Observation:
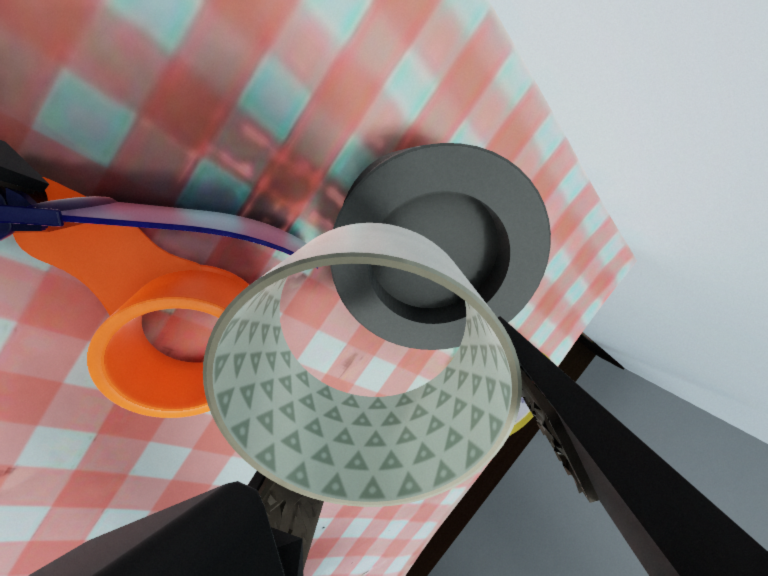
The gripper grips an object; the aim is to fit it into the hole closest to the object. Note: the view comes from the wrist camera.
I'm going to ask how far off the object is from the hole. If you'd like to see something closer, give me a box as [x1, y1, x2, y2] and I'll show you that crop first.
[170, 20, 630, 480]
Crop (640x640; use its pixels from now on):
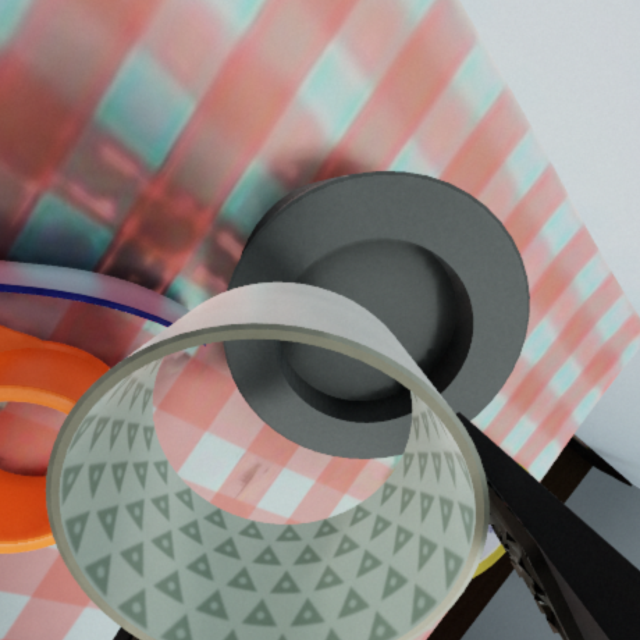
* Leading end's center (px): (281, 422)
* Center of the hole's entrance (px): (372, 341)
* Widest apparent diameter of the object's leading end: 277 px
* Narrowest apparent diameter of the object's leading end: 246 px
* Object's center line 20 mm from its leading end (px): (276, 461)
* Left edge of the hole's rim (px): (276, 354)
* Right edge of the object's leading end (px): (420, 403)
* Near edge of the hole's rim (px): (363, 239)
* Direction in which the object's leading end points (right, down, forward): [0.03, -0.36, 0.93]
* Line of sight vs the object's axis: 29 degrees
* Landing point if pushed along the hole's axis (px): (290, 343)

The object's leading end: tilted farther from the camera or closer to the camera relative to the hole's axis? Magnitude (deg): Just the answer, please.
6 degrees farther

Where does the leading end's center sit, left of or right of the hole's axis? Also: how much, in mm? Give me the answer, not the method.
34.9 mm left

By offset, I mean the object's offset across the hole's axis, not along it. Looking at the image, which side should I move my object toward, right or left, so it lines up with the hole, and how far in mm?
Right, 34.9 mm
